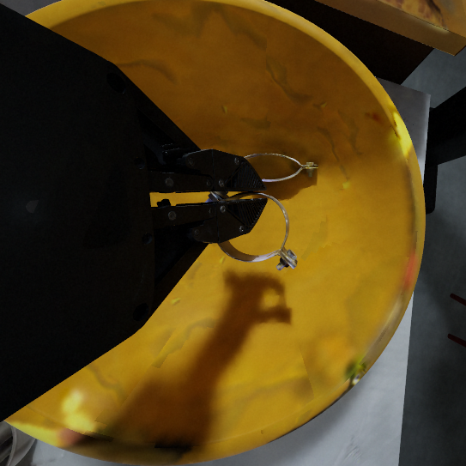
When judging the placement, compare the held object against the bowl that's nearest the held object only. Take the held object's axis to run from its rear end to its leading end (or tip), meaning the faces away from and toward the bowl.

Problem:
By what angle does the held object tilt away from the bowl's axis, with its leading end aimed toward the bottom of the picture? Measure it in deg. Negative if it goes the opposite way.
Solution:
-2.8

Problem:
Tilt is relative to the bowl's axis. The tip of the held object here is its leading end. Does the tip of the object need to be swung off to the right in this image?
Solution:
No.

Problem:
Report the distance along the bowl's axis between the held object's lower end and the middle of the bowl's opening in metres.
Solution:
Unclear when looking along the axis: roughly 0.0000 to 0.0190 m. A look from the side would settle it.

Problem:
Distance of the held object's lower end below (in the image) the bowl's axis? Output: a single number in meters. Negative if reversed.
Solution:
0.0132

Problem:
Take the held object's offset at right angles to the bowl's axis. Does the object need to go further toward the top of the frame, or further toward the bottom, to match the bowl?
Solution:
Further toward the top

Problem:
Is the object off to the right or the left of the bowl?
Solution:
It's off to the right.

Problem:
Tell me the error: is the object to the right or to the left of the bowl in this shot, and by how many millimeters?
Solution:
To the right, 21.0 millimeters

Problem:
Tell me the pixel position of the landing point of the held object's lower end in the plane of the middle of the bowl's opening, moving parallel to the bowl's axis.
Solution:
(257, 224)

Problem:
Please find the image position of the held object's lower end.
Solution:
(257, 225)

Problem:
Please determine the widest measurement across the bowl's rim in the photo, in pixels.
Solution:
388

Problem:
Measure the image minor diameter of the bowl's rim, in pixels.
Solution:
352

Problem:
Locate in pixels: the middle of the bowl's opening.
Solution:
(235, 211)
